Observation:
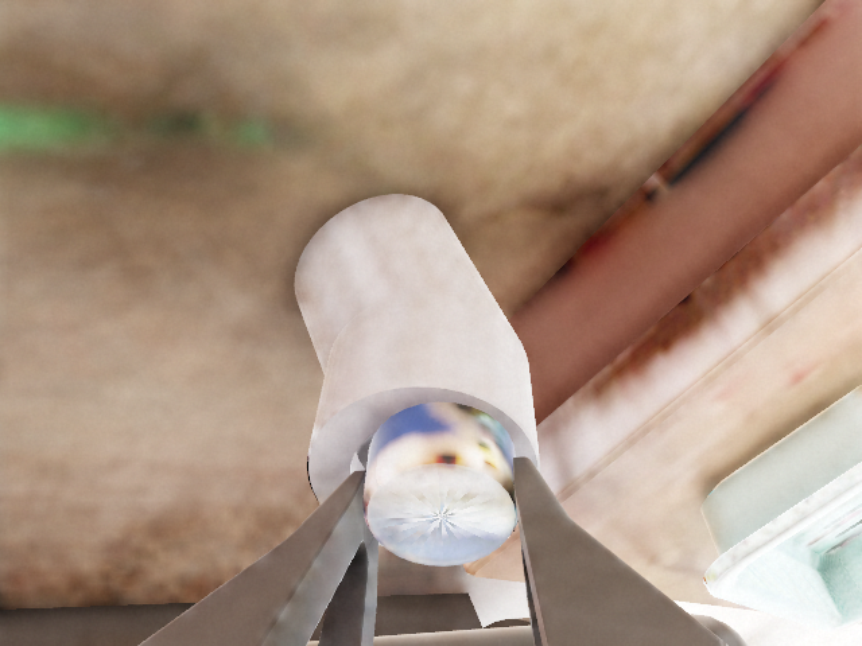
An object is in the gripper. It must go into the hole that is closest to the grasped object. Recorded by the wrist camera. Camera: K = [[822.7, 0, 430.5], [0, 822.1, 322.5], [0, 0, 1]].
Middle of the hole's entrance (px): (423, 476)
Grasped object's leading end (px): (441, 458)
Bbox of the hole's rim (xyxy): [350, 420, 496, 526]
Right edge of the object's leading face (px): (515, 460)
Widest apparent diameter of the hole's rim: 146 px
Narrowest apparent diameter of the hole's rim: 105 px
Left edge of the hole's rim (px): (349, 473)
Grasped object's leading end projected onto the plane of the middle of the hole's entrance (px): (441, 451)
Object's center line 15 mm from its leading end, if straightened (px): (440, 513)
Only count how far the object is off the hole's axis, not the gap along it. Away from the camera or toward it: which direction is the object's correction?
Away from the camera.
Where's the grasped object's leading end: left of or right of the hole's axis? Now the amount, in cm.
Right, 0.4 cm
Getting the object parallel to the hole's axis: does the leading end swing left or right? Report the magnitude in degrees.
0 degrees
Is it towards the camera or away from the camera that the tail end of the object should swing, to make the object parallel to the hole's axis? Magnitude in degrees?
0 degrees
